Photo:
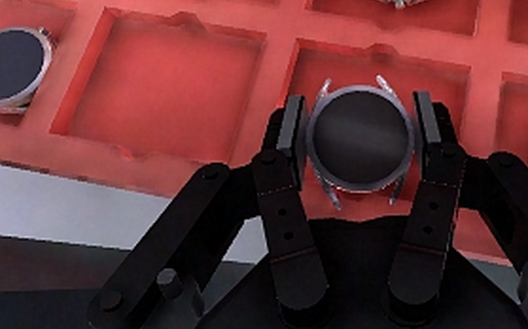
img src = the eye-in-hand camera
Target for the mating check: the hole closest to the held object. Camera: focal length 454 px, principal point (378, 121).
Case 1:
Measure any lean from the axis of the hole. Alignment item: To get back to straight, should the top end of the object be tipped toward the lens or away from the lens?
The top end should be tipped 6° away from the lens.

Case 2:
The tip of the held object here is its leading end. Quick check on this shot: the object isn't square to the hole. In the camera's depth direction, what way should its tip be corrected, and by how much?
Toward the camera, 6°

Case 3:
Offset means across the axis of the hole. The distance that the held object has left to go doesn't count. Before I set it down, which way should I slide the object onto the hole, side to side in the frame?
Right

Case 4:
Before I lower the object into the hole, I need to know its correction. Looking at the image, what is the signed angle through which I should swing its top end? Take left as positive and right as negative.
6°

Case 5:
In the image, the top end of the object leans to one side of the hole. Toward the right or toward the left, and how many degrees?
Toward the right, 6°

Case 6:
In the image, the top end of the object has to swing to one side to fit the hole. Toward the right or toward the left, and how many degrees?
Toward the left, 6°

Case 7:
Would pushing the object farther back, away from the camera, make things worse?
No
